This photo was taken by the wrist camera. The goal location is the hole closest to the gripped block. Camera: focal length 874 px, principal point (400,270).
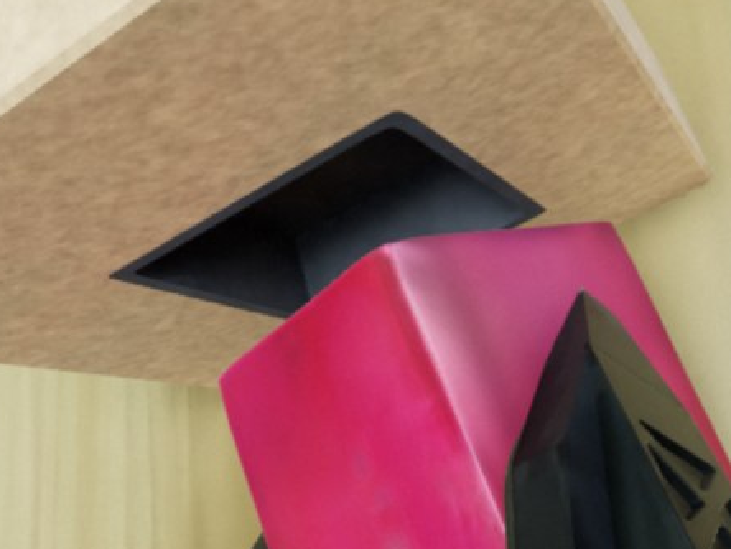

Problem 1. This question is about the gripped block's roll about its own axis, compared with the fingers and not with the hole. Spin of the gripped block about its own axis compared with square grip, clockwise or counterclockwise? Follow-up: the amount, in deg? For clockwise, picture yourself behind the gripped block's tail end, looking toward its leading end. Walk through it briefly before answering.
Across its leading end, its midline runs from (332,354) to (516,224)
Square in the fingers, that would run from (319,357) to (529,223)
So it's rolled about 7° counterclockwise
Final answer: counterclockwise, 7°
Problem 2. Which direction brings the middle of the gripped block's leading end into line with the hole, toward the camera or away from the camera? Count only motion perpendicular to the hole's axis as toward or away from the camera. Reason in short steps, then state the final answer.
Leading end at (413,297), hole at (347,241)
Gap along the axis ≈ 11.6 mm
Pushed straight in, it lands at (388,218)
Its miss has a component of 9.6 px toward the camera
Scale that way ≈ 3.02 px/mm
Offset = 9.6 / 3.02 = 3.2 mm
Final answer: away
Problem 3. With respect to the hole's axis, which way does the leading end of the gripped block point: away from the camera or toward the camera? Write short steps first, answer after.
If it were straight, the gripped block would be seen about 71° from end-on
It's seen about 76° from end-on
Its tail end leans 76 - 71 = 5° away from the camera, so its leading end points toward the camera
Final answer: toward
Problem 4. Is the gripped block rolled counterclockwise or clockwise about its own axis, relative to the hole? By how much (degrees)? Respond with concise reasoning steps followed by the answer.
Across its leading end, its midline runs from (332,354) to (516,224)
Matched to the hole, that would run from (295,358) to (546,227)
So it's rolled about 22° counterclockwise
Final answer: counterclockwise, 22°
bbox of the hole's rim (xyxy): [131, 121, 529, 319]
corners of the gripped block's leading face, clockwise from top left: (210,377), (386,233), (614,217), (429,336)
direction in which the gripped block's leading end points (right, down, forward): [-0.36, -0.89, 0.27]
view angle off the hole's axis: 66°
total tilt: 7°
